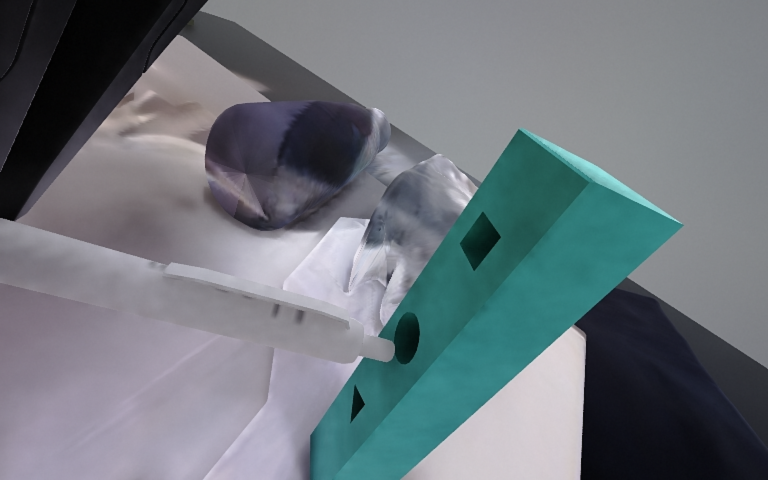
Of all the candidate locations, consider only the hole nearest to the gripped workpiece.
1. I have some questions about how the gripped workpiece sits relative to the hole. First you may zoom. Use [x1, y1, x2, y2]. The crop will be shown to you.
[210, 180, 470, 440]
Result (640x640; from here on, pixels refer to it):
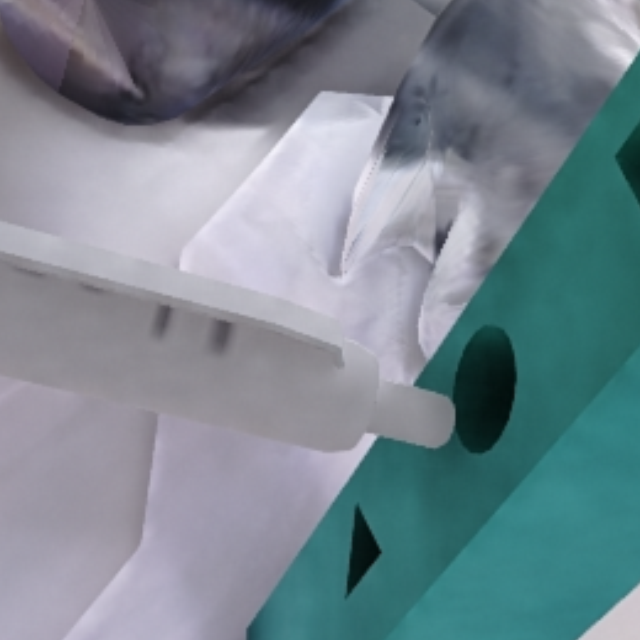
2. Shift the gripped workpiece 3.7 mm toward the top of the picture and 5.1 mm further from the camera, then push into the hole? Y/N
No. That move goes the wrong way. Tilt the gripped workpiece's rear end 4.7° toward the bottom of the picture and 2.7° nearer to the camera, pivoting on its leading end. Shift the gripped workpiece 3.7 mm toward the top of the picture and 5.1 mm nearer to the camera. Then push it straight in.
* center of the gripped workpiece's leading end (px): (446, 423)
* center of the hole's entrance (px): (482, 387)
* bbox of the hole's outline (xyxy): [452, 324, 515, 453]
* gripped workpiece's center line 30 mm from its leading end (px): (135, 343)
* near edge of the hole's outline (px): (515, 391)
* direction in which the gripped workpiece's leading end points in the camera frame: [0.89, 0.33, 0.30]
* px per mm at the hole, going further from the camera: 5.2
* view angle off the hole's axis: 61.2°
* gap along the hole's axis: 0.7 mm
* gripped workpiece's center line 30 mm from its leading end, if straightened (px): (127, 373)
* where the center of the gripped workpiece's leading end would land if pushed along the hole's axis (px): (452, 424)
